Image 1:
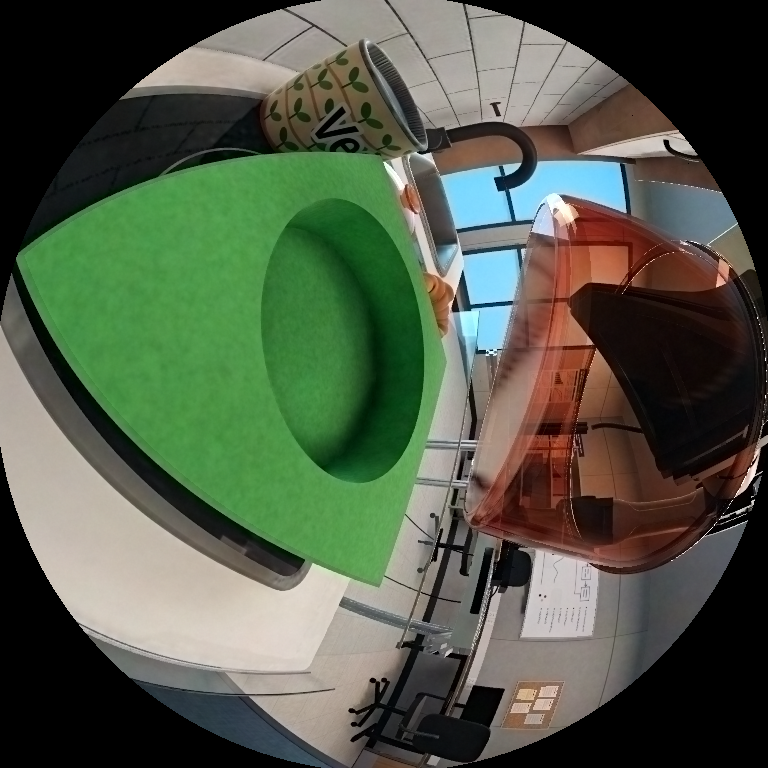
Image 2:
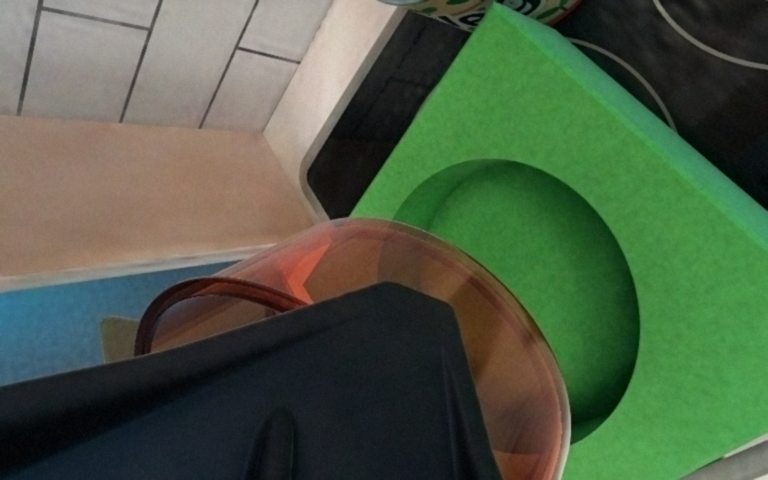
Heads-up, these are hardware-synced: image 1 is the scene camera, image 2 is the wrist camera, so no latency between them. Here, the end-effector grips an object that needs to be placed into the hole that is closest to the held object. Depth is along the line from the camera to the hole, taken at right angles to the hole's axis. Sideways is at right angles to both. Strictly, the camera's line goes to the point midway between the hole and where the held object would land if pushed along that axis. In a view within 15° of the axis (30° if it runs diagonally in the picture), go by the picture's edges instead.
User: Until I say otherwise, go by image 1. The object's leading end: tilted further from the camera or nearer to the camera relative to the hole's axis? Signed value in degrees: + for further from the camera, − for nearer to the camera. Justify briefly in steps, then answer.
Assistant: If it were straight, the object would be seen about 90° from end-on
It's seen about 96° from end-on
Its back end leans 96 - 90 = 6° further from the camera, so its leading end points nearer to the camera
Answer: -6
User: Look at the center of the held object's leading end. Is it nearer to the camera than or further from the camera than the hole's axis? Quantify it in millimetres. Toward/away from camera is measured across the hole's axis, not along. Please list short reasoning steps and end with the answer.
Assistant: Image 1: leading end at (508, 358), hole at (378, 336)
Image 2: leading end at (399, 371), hole at (483, 306)
Let g be the gap along the axis, d the offset away from image 1's camera, and s the offset downward in image 1
s ≈ 8.7 mm
In image 1 it looks 30.7 mm out along the axis: 0.89 g + 0.46 d - 0.03 s = 30.7
In image 2 it looks 23.6 mm out along the axis: 0.56 g - 0.81 d + 0.18 s = 23.6
Solving: g = 36.0 mm, d = -2.3 mm
Answer: 2.3 mm nearer
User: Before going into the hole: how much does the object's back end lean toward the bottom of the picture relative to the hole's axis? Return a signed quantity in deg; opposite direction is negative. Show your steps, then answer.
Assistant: Leading end at (508, 358)
30 mm back along its center line: (611, 391)
If it were straight, that would be at (621, 354)
The difference has a component of 38.1 px toward the bottom of the picture
At about 4.04 px/mm, that's 38.1 / 4.04 = 9.4 mm
Its back end leans asin(9.4 / 30) = 18° that way, so its leading end points toward the top of the picture
Answer: 18
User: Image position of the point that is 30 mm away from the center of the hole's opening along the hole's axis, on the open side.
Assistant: (482, 325)
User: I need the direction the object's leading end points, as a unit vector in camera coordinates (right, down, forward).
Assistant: [-0.91, -0.27, 0.32]
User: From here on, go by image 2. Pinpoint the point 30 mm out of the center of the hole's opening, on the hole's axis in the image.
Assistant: (417, 329)
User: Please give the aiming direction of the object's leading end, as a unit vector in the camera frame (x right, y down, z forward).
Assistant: [0.53, -0.38, 0.76]
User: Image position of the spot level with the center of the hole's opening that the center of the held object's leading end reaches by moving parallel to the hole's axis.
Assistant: (482, 337)
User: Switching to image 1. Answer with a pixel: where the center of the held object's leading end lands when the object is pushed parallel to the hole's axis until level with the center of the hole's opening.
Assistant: (377, 366)
